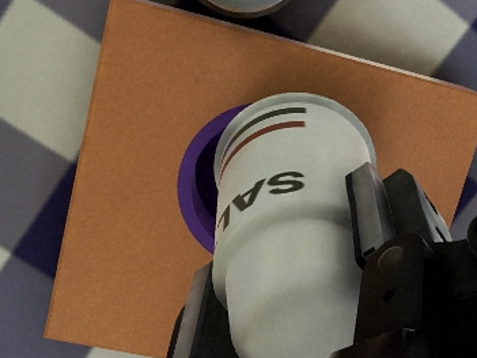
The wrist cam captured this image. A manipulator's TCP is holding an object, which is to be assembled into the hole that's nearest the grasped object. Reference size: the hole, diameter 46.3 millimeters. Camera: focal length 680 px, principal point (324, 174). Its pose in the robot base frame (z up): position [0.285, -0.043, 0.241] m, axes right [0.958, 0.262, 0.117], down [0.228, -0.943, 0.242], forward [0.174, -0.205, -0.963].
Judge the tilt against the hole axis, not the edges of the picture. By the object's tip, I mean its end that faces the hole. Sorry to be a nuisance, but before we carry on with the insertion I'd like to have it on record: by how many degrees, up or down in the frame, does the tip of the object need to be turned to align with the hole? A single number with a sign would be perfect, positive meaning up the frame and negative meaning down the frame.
-15°
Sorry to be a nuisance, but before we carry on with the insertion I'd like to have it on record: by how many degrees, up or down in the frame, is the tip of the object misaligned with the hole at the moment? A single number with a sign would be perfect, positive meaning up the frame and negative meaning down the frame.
+15°
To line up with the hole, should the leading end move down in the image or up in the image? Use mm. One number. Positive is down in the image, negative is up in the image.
12.2
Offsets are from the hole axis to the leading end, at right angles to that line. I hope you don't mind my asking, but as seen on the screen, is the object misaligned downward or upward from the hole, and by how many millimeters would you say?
Upward, 12.2 mm
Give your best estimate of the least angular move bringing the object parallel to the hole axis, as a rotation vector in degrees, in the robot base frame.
[-15, -1, 0]
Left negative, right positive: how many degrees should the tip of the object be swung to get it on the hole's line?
-3°
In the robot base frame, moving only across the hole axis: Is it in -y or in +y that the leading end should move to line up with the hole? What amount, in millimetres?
-y, 13.9 mm
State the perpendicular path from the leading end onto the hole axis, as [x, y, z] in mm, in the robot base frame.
[-4.4, -13.9, 0.0]
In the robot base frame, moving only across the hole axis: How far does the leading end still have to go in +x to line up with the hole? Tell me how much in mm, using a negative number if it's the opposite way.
-4.4
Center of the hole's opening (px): (266, 189)
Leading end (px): (295, 165)
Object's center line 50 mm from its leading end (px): (302, 274)
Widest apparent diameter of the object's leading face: 160 px
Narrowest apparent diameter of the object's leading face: 141 px
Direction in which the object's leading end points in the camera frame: [-0.07, -0.49, 0.87]
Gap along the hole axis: 20.7 mm
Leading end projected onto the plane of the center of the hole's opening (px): (290, 150)
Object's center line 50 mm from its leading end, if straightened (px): (313, 219)
